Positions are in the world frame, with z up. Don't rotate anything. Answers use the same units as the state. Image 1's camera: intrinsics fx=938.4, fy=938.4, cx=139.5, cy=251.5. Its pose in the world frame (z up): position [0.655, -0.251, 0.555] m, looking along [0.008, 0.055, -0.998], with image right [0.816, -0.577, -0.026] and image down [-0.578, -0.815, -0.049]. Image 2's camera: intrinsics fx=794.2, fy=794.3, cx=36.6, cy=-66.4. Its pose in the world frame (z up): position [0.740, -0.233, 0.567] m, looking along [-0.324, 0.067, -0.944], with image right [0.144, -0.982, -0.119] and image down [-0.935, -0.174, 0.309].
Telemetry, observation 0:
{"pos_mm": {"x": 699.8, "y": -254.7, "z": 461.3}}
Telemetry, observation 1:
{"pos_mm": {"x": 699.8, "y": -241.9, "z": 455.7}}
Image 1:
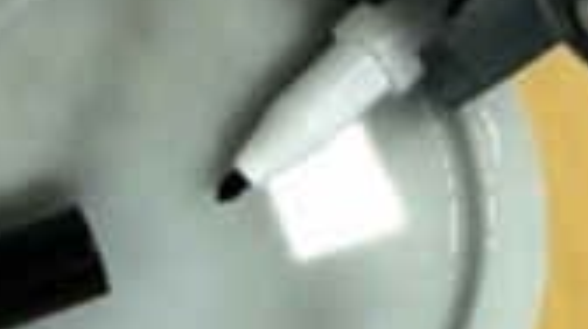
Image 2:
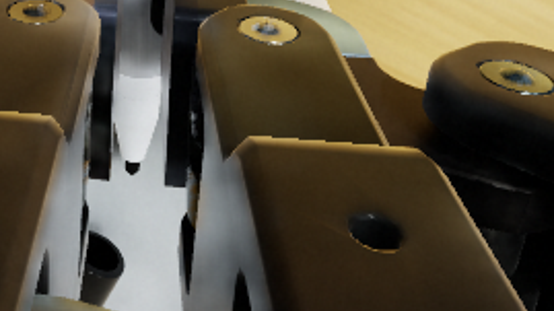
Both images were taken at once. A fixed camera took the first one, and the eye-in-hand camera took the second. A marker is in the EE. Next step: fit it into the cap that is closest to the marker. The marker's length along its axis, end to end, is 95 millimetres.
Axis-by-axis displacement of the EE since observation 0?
{"x": 0.0, "y": 12.8, "z": -5.6}
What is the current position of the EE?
{"x": 699.8, "y": -241.9, "z": 455.7}
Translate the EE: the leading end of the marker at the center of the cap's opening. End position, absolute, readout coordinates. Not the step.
{"x": 687.1, "y": -238.8, "z": 459.4}
